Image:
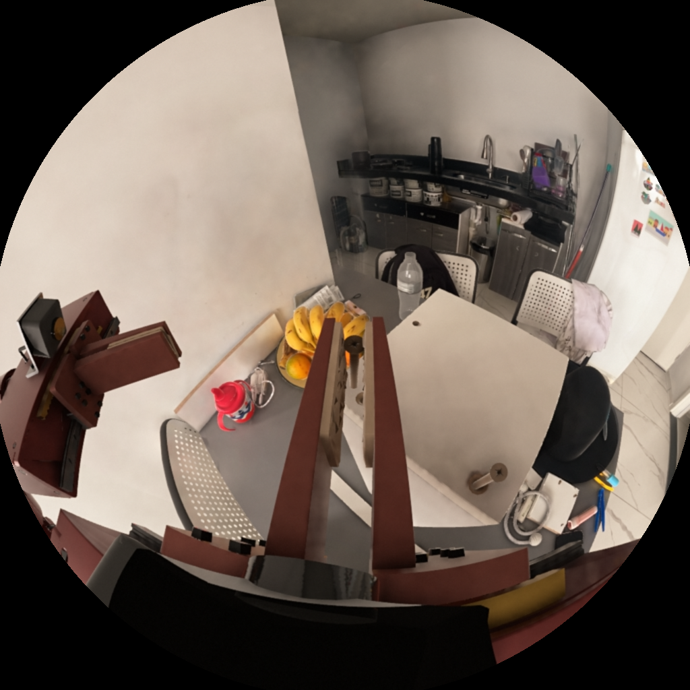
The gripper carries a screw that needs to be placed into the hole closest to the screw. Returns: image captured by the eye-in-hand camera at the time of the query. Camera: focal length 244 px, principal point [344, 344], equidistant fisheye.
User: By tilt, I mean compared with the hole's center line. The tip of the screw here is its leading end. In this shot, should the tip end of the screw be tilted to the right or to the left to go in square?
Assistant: It should be tilted to the right.

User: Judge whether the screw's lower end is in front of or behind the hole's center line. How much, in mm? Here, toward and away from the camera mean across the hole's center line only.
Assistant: 1.9 mm in front

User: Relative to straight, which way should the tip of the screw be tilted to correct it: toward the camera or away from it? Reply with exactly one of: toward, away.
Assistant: toward

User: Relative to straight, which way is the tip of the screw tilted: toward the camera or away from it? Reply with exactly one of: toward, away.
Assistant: away

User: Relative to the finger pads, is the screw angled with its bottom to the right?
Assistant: no
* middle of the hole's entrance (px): [363, 398]
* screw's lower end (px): [353, 389]
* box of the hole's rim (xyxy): [356, 393, 369, 404]
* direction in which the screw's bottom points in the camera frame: [0.02, 0.56, 0.83]
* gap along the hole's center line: 13.2 mm
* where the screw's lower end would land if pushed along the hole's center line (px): [356, 403]
